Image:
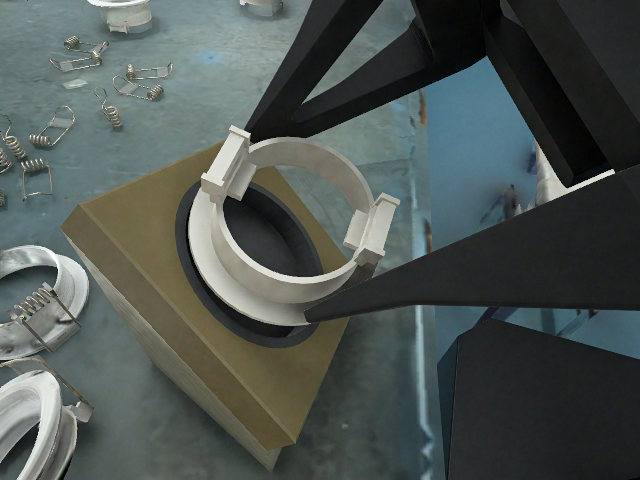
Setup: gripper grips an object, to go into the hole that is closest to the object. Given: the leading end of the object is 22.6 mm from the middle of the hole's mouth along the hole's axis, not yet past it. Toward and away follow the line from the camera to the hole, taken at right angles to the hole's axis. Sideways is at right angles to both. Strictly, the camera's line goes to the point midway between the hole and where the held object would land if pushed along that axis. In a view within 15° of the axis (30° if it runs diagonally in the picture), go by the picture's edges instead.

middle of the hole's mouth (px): x=261, y=255
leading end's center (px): x=289, y=229
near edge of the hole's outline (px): x=206, y=293
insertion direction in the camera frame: [-0.72, 0.45, 0.53]
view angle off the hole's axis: 50.0°
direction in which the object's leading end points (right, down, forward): [-0.24, 0.37, 0.90]
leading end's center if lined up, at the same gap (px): x=304, y=227
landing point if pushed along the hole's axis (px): x=245, y=259
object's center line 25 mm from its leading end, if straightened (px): x=347, y=189
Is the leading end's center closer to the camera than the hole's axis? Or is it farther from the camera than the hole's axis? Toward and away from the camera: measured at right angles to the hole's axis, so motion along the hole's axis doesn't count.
closer
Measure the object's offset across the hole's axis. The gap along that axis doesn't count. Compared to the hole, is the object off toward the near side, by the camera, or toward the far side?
Toward the near side, 8.4 mm.
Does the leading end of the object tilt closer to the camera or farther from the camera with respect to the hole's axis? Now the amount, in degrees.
farther, 34.0°
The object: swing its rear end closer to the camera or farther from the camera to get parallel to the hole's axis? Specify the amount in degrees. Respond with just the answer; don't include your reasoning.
farther, 34.0°
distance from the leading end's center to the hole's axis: 8.7 mm
